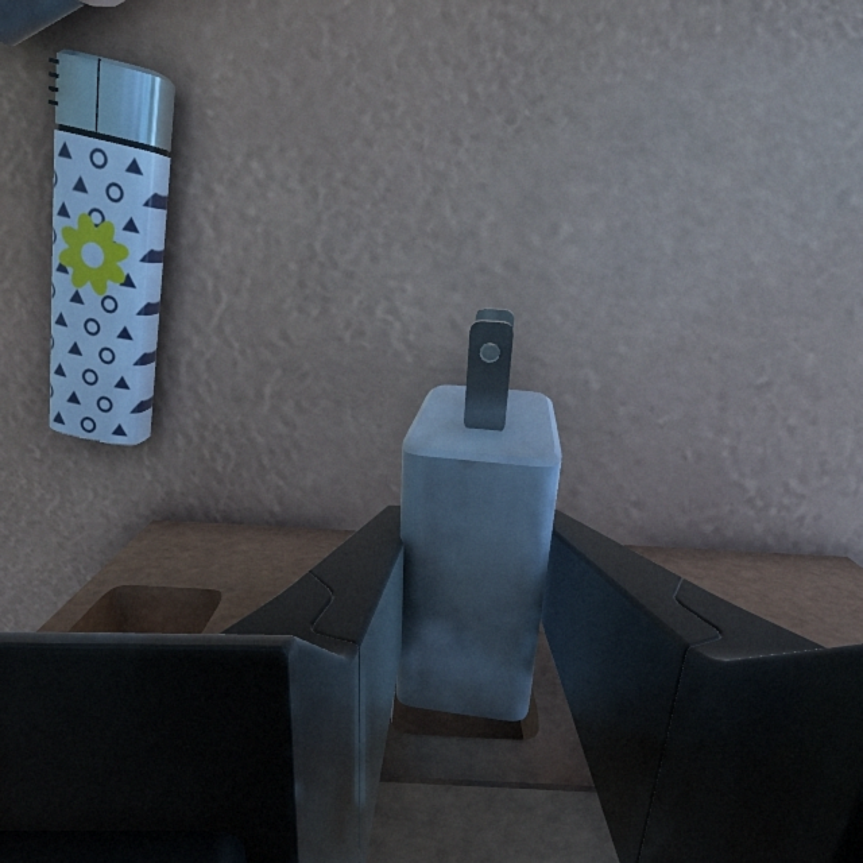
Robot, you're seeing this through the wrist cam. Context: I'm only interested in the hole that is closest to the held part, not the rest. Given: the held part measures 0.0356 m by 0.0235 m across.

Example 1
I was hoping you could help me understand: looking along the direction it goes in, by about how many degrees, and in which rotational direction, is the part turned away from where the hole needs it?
7° clockwise
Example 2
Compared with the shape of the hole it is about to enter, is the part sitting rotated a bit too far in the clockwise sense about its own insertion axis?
Yes
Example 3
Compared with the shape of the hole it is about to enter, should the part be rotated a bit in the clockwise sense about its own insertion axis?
No
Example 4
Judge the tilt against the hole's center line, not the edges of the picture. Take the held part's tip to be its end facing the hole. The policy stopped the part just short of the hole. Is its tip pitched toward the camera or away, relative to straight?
Its tip is pitched away from the camera.
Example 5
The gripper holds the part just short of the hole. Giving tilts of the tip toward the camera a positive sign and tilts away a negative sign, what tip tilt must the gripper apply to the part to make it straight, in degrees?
+3°
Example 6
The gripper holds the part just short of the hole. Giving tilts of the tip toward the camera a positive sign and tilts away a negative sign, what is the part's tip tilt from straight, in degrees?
-3°
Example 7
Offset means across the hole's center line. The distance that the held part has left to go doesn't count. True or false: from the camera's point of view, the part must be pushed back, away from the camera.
False
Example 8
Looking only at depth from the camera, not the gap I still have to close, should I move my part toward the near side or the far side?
Toward the near side.
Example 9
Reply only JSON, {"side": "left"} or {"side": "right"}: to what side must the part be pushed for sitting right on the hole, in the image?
{"side": "left"}
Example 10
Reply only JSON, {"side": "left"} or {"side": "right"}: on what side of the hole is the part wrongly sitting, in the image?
{"side": "right"}
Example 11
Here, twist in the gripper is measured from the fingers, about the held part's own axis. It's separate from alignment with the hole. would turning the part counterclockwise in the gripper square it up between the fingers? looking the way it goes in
yes
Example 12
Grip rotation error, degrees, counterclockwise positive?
-10°
